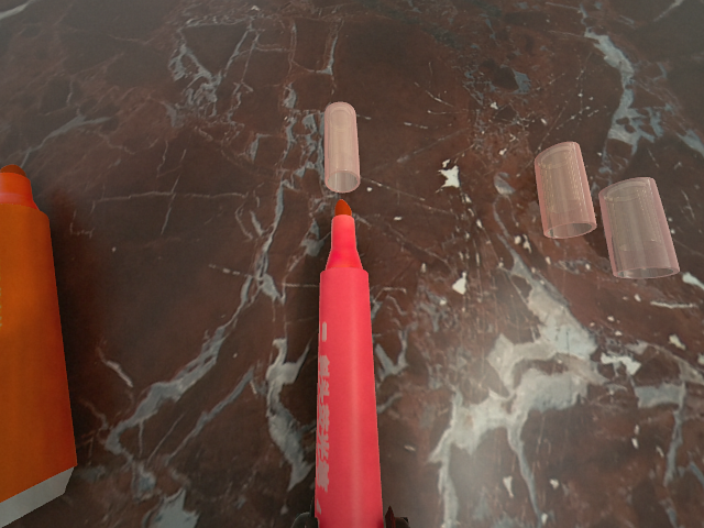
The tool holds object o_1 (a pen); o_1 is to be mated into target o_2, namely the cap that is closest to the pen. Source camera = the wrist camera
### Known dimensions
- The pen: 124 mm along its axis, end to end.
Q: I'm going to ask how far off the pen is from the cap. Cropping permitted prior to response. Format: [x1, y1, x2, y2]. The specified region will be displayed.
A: [250, 80, 460, 290]
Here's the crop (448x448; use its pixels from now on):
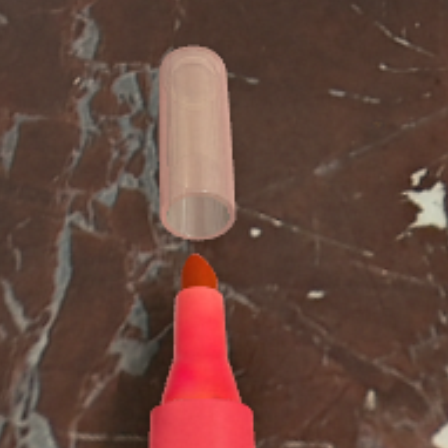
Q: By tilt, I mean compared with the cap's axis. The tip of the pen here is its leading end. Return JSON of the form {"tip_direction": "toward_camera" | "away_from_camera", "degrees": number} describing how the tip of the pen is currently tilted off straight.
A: {"tip_direction": "away_from_camera", "degrees": 3}
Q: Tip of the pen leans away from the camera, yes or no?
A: Yes
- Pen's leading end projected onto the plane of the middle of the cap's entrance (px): (195,187)
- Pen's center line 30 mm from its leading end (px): (201,439)
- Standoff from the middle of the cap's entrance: 15.0 mm
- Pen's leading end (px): (198,262)
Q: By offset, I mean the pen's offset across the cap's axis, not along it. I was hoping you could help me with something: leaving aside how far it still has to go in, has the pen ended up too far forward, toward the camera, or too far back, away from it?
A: forward
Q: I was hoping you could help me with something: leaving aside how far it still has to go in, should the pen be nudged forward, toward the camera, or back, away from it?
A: back
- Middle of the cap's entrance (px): (198,217)
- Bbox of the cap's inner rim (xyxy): [168, 197, 227, 236]
